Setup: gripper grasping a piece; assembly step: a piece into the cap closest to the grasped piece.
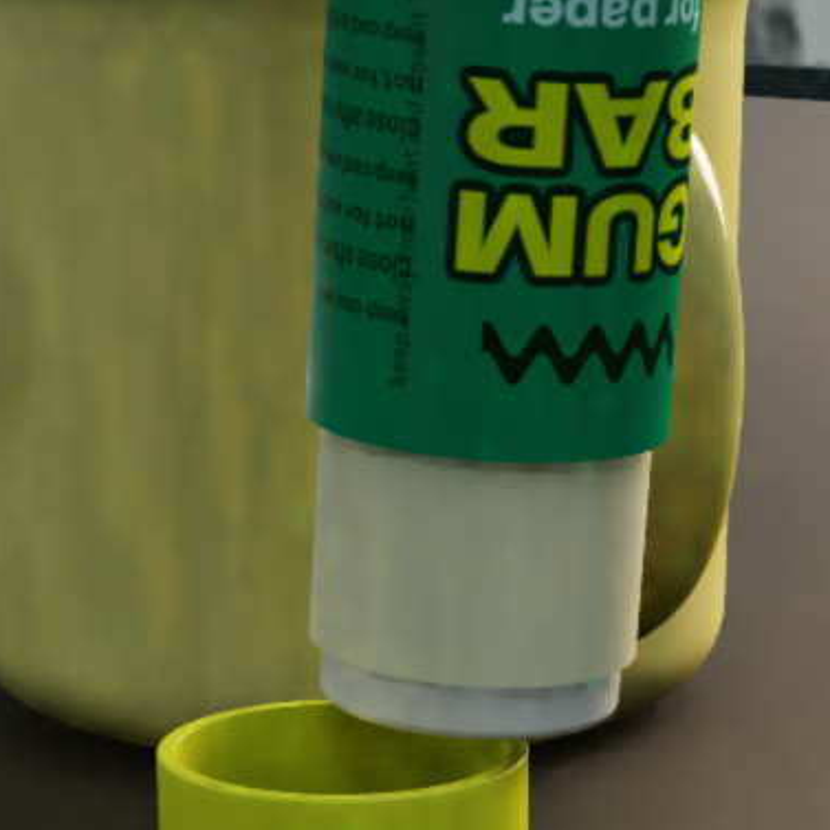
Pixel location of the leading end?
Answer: (468, 699)
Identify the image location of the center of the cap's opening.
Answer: (342, 747)
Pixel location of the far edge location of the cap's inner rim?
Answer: (345, 703)
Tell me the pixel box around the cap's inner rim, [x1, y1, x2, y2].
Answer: [176, 703, 509, 794]
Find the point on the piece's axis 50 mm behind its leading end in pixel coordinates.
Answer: (508, 95)
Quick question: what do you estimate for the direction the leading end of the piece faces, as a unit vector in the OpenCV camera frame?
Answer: [-0.07, 0.95, 0.31]
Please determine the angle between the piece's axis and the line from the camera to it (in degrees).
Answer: 74°
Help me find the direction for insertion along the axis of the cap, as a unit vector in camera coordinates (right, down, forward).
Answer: [-0.01, 0.96, 0.29]
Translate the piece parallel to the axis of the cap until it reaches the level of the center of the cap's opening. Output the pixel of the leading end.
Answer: (468, 736)
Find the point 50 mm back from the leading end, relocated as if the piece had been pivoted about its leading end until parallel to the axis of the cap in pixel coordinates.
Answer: (467, 92)
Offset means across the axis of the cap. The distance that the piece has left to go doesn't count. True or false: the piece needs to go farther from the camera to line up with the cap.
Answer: False
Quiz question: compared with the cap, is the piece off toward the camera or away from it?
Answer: Away from it
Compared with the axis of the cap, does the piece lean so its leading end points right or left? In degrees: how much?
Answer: left, 4°
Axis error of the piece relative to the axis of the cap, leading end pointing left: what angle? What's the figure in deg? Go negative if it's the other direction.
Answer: 4
